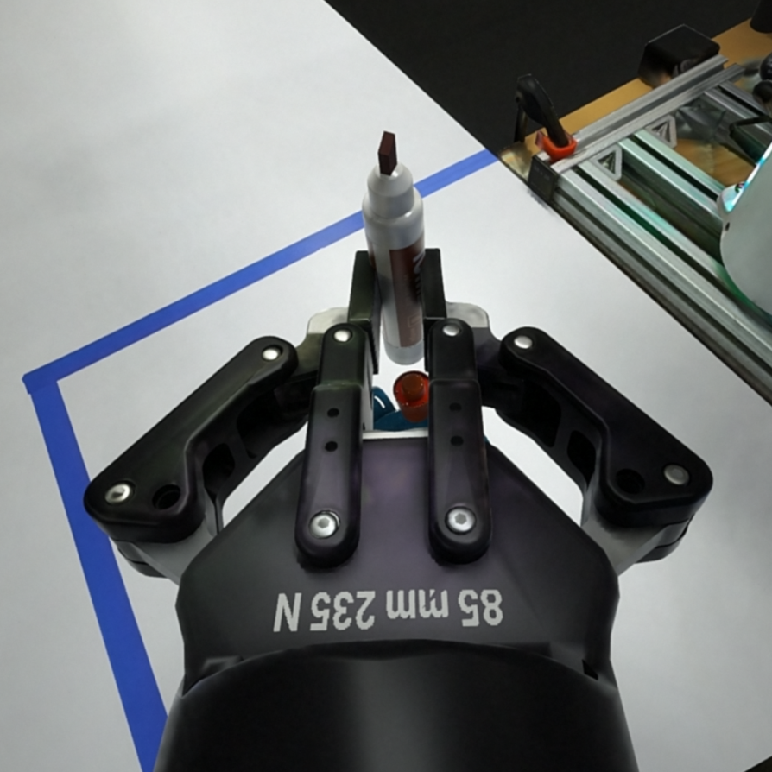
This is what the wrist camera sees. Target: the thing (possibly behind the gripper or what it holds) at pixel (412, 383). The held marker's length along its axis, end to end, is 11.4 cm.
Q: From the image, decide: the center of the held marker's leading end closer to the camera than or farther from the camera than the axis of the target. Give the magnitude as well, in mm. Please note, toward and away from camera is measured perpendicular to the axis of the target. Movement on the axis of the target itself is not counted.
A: 8.1 mm farther
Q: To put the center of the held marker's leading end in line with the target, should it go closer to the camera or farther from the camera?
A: Closer
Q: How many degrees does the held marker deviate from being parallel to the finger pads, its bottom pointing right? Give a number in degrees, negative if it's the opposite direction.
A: 0
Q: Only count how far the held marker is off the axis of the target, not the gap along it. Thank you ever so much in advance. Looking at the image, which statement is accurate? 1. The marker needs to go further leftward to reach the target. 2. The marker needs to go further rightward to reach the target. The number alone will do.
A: 2
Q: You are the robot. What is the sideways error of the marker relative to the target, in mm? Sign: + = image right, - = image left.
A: -0.9 mm
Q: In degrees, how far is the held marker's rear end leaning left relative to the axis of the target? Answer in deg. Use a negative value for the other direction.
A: -1
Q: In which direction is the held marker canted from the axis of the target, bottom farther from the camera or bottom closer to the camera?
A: Farther
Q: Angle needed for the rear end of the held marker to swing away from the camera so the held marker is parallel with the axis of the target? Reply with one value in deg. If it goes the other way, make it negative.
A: +5
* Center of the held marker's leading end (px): [405, 346]
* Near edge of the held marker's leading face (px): [408, 365]
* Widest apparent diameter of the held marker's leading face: 43 px
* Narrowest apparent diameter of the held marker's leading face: 38 px
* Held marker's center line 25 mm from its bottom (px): [403, 317]
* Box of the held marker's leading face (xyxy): [384, 327, 427, 366]
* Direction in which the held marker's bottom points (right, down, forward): [0.03, 0.44, 0.90]
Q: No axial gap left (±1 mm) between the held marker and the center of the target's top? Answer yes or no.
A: No
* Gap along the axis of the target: 18.7 mm
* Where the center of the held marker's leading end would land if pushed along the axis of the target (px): [408, 367]
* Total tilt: 5°
